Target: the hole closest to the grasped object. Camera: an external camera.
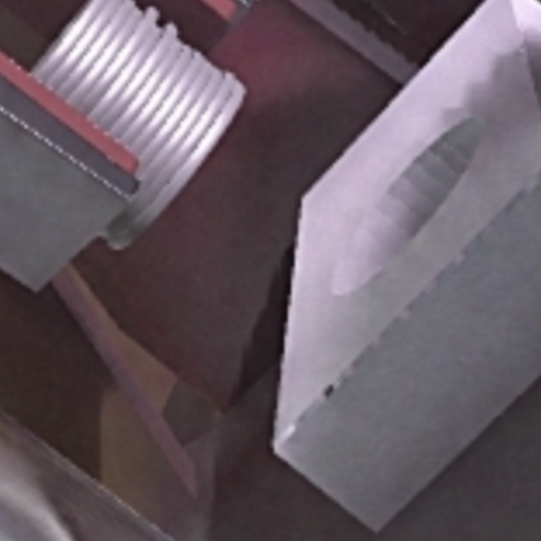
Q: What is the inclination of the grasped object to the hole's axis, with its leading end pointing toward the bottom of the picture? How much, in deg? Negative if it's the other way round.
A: -1
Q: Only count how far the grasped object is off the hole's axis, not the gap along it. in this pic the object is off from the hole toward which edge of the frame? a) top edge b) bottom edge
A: b
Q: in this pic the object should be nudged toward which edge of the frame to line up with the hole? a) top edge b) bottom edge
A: a
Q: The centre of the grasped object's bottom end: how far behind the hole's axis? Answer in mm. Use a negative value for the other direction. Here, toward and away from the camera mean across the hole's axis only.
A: -2.5
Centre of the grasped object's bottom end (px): (180, 168)
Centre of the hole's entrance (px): (406, 204)
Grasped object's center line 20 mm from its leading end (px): (50, 65)
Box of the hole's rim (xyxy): [331, 116, 483, 294]
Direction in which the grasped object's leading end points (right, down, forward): [0.79, 0.61, 0.09]
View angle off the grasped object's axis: 83°
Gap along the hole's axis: 24.7 mm
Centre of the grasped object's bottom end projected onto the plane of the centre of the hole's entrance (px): (336, 295)
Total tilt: 1°
